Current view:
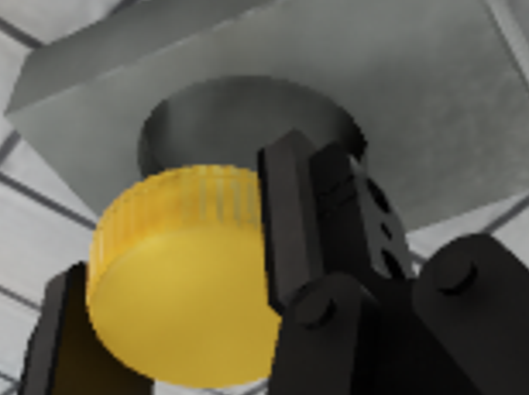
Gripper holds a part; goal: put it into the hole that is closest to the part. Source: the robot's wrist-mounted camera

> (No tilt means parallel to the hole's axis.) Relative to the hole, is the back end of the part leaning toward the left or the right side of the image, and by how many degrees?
Toward the right side, 6 degrees
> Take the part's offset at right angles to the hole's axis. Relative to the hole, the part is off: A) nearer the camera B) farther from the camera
B
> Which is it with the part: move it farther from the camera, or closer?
Move it closer to the camera, 4.2 mm.
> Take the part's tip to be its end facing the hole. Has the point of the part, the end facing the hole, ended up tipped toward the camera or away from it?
Away from it
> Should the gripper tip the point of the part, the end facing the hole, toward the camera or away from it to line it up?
Toward the camera
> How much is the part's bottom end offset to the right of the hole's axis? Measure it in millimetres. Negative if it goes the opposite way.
-5.5
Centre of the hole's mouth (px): (252, 164)
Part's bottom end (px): (209, 257)
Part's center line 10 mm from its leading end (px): (209, 299)
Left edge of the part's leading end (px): (90, 250)
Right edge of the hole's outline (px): (367, 175)
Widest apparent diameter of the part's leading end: 237 px
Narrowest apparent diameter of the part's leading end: 173 px
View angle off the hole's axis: 45°
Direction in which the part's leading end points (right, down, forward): [0.02, -0.44, 0.90]
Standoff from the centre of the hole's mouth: 19.1 mm
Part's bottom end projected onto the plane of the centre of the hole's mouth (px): (219, 176)
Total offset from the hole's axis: 6.9 mm
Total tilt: 11°
